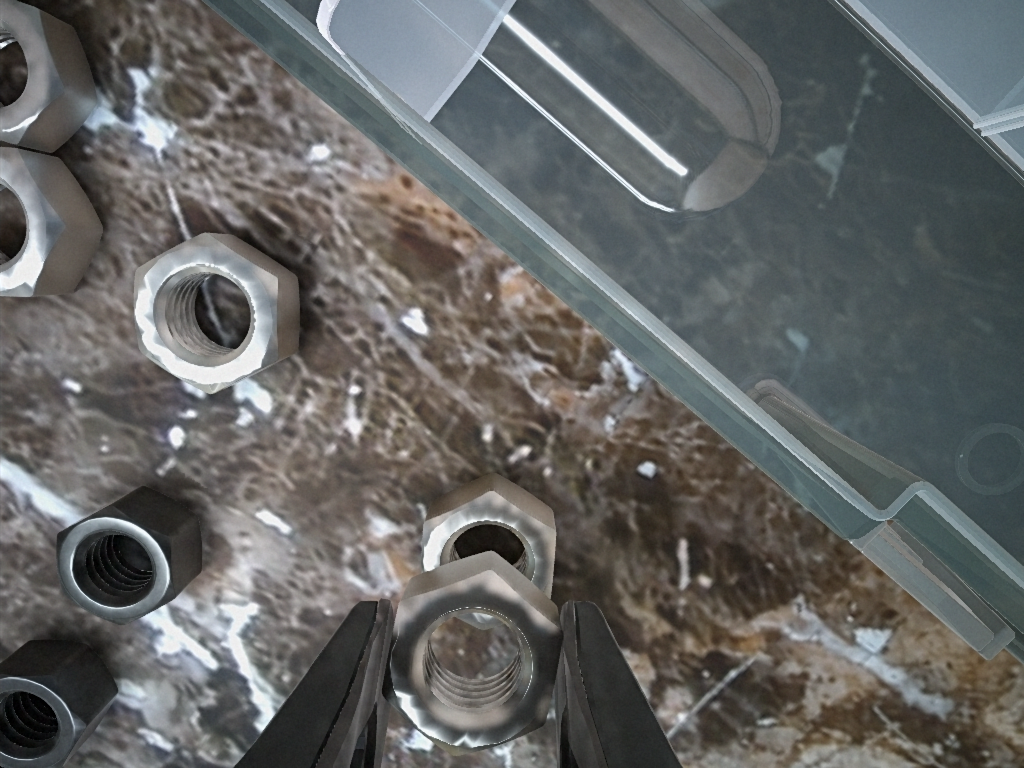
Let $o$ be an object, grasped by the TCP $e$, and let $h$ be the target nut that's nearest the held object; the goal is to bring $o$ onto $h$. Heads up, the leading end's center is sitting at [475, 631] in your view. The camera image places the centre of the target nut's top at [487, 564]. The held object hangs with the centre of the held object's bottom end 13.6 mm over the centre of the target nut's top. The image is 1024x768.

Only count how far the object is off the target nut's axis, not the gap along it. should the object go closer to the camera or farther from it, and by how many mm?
closer to the camera, 4.7 mm
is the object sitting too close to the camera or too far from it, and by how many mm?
too far from the camera, 4.7 mm
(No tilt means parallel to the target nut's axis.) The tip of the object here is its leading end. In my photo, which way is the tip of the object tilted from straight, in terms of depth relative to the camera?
Away from the camera
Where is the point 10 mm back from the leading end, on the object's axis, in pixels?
[472, 659]
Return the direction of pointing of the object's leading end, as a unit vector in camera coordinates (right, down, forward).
[-0.02, -0.02, 1.00]
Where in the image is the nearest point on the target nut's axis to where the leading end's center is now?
[483, 605]
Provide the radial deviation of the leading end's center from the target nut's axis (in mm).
4.8 mm
